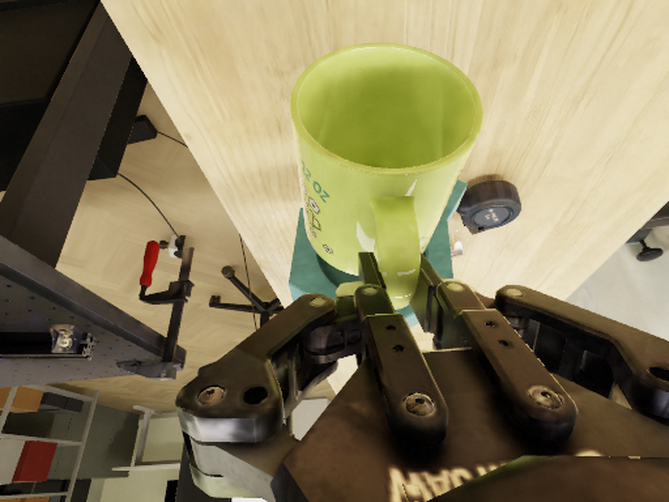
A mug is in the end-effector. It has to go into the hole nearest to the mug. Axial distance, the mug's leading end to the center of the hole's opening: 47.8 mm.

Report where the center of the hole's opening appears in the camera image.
(372, 247)

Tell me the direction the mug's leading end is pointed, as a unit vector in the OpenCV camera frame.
[-0.01, 0.49, 0.87]

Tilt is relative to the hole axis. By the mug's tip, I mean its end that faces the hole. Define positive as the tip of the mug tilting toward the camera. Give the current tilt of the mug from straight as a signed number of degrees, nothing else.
-2

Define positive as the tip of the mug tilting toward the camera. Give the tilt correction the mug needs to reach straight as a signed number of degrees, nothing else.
2

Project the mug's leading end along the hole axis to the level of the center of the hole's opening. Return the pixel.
(363, 256)

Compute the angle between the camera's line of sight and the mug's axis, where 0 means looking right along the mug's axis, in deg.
34 deg

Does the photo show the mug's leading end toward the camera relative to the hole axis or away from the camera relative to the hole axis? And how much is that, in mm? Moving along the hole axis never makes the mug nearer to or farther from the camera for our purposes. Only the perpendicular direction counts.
Toward, 9.5 mm

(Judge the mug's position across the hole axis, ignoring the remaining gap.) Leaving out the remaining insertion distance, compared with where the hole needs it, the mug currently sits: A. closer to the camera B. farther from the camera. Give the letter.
A

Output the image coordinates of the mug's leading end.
(368, 220)

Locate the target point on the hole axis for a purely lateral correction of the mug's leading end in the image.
(377, 210)

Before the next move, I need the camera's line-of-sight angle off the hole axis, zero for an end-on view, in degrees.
33 deg
